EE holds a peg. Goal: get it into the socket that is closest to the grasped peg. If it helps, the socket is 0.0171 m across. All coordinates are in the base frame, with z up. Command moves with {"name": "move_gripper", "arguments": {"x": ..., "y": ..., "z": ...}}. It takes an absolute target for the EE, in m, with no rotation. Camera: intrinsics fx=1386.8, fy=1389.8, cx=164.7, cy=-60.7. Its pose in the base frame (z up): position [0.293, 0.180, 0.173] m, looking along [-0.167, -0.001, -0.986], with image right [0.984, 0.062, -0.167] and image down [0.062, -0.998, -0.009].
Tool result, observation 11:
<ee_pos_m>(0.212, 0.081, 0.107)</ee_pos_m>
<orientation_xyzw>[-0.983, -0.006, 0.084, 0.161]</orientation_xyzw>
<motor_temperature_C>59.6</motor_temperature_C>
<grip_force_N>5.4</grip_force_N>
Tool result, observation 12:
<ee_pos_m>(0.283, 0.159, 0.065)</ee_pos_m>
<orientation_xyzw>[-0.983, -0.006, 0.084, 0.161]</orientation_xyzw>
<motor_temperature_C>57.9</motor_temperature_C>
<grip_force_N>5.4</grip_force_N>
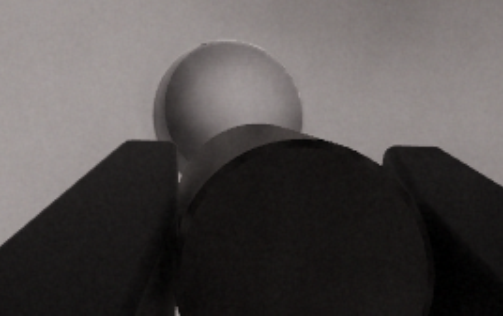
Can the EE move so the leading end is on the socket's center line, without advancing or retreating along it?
{"name": "move_gripper", "arguments": {"x": 0.276, "y": 0.164, "z": 0.065}}

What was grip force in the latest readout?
5.4 N

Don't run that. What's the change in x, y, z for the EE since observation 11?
(0.071, 0.078, -0.042)

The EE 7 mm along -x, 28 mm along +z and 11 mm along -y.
{"name": "move_gripper", "arguments": {"x": 0.276, "y": 0.148, "z": 0.093}}
